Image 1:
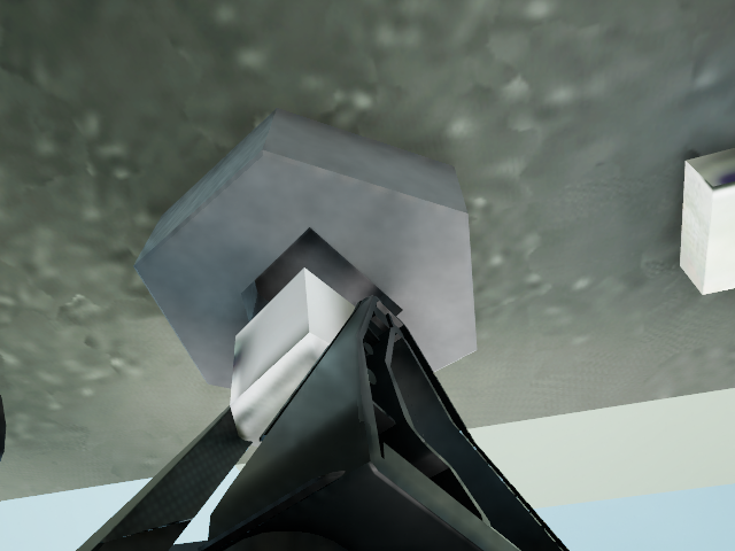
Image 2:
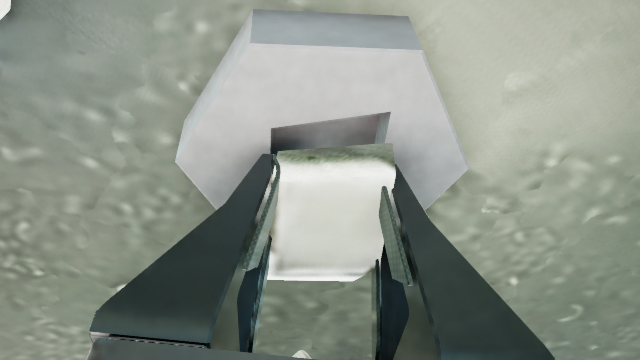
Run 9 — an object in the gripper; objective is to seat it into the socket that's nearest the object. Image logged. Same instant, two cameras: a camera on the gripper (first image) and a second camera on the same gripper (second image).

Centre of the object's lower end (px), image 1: [313, 348]
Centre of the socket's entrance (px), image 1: [318, 312]
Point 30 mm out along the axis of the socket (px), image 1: [309, 406]
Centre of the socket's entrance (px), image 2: [326, 165]
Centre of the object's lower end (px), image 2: [329, 192]
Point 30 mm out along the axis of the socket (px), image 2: [332, 232]
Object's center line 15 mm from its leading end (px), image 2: [327, 223]
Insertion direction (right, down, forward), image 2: [-0.06, -0.64, 0.76]
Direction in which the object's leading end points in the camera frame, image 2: [0.06, -0.58, 0.81]
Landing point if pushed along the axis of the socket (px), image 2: [326, 166]
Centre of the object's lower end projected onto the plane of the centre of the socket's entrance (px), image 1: [317, 312]

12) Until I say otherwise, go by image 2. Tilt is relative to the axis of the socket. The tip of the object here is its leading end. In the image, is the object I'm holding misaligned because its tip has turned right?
Yes

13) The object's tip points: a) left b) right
b

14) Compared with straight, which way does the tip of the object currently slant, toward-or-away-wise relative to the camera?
Away from the camera

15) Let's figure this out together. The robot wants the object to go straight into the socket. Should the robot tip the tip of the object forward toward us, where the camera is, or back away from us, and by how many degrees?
Forward toward us, 5 degrees.
